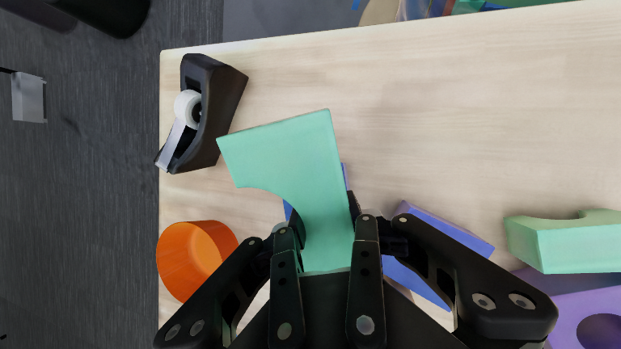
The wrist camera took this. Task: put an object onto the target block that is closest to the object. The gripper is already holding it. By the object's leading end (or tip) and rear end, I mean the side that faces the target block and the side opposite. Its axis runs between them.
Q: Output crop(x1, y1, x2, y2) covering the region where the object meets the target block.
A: crop(150, 19, 480, 349)
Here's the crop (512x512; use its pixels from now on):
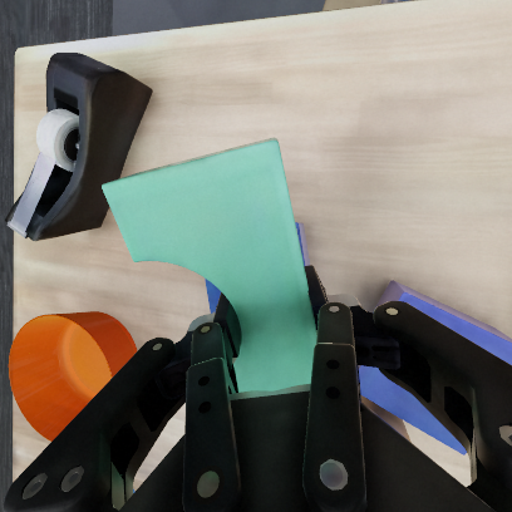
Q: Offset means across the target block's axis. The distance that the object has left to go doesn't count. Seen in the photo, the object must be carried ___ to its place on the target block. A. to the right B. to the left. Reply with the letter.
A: B
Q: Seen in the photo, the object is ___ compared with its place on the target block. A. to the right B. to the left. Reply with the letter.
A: A
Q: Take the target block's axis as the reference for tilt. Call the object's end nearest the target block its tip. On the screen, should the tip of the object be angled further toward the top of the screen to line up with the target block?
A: No
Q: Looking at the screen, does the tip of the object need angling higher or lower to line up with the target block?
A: Lower
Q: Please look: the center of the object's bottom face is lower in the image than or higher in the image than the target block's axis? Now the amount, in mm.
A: 6.7 mm higher
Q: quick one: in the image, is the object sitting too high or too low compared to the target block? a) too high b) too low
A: a
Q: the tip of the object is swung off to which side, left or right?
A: left
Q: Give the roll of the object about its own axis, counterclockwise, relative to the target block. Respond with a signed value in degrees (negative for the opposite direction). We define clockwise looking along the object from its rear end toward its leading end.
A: +1
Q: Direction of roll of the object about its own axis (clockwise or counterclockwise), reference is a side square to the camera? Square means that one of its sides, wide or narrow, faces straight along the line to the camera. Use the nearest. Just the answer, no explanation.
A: counterclockwise
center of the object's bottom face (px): (242, 282)
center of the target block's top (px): (253, 281)
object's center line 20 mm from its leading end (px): (238, 300)
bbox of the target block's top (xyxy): [197, 220, 315, 336]
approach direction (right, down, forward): [0.28, -0.06, 0.96]
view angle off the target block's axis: 19°
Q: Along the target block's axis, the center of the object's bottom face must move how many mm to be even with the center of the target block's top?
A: Hard to tell from this far: probably 30 to 52 mm. A closer look would help.
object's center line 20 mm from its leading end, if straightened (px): (230, 289)
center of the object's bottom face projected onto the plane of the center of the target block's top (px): (256, 272)
